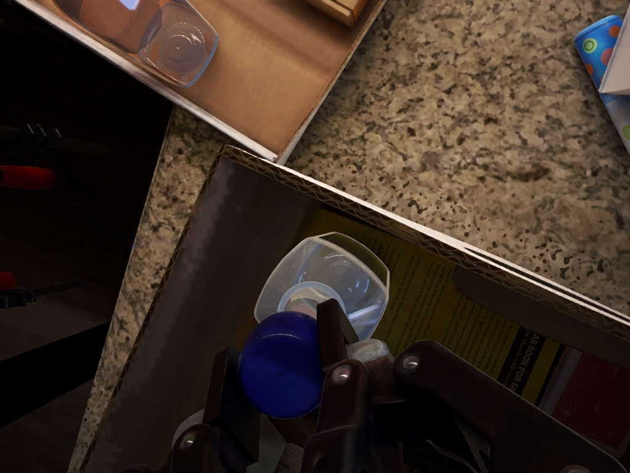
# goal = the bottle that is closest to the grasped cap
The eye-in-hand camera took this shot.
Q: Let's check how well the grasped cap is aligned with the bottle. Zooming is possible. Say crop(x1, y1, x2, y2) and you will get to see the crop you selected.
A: crop(240, 270, 380, 410)
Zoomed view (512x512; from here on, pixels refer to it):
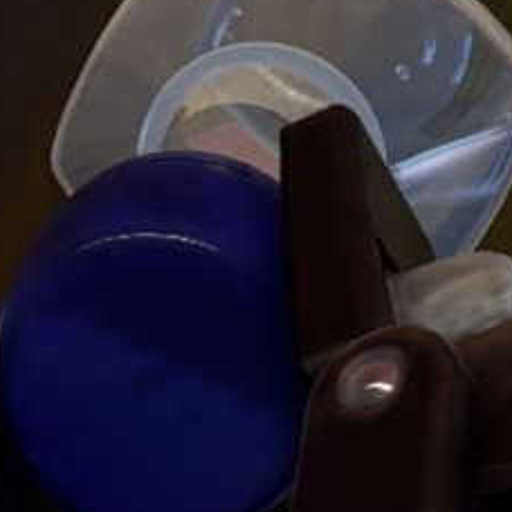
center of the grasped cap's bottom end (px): (188, 296)
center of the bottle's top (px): (236, 197)
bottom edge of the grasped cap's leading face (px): (191, 443)
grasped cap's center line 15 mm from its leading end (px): (166, 360)
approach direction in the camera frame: [0.15, -0.03, 0.99]
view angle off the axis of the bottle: 15°
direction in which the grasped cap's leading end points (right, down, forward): [0.08, -0.16, 0.98]
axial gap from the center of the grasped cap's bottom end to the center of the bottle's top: 47 mm
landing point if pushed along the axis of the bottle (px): (262, 198)
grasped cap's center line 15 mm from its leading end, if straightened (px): (156, 339)
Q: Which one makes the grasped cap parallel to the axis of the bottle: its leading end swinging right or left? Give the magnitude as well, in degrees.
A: 4° right
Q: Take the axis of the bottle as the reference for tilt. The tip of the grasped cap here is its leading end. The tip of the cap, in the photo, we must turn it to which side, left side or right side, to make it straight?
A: right
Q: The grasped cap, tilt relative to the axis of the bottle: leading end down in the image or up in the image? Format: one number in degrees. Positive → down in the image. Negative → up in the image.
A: -7
